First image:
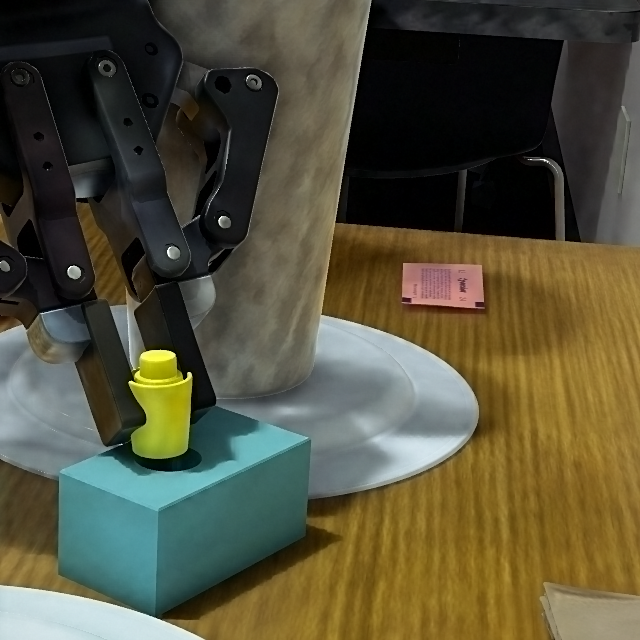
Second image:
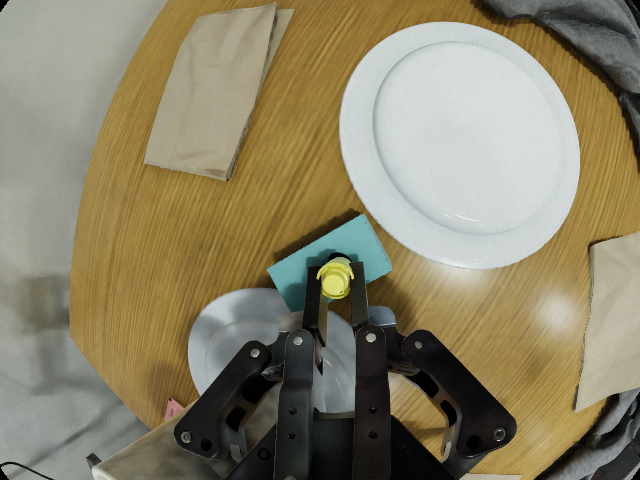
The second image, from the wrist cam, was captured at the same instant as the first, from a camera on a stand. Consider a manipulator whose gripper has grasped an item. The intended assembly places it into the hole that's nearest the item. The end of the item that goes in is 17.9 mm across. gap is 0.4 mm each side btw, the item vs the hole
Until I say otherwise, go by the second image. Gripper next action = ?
Tilt the item's back end 2 deg left and 2 deg up in the image, pivoting on its leading end. Shift the item 2.2 mm left. Then guide it straight in.
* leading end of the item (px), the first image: (160, 448)
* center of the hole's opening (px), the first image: (167, 457)
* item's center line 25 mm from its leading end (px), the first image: (158, 362)
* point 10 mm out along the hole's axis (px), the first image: (169, 424)
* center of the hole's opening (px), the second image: (337, 268)
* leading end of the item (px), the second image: (340, 270)
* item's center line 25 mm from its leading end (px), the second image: (333, 283)
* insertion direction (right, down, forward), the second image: [0.23, -0.09, 0.97]
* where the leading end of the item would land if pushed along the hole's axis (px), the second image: (341, 269)
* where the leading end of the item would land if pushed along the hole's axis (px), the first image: (159, 458)
